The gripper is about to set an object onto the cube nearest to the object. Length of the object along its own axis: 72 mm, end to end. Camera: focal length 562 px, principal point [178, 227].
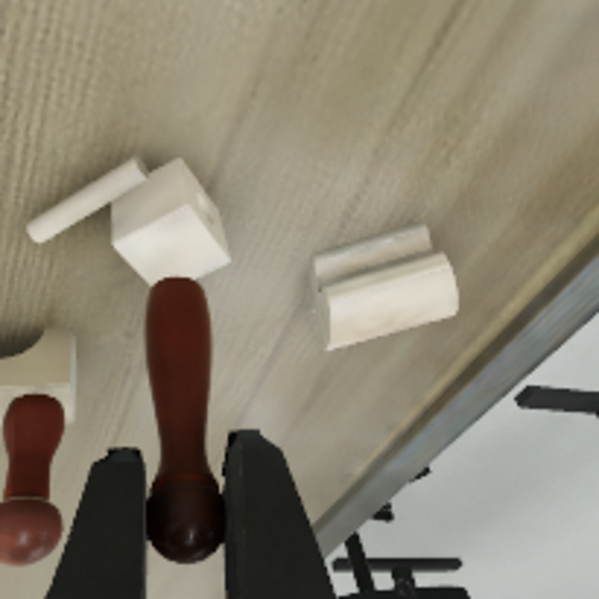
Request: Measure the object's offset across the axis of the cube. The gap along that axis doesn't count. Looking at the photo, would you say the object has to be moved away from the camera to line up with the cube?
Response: Yes
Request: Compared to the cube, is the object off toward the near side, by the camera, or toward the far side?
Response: Toward the near side, 3.2 mm.
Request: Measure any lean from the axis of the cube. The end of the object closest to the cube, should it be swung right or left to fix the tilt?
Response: It should be swung left.
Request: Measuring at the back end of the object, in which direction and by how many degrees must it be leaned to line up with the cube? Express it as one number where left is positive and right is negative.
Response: -3°
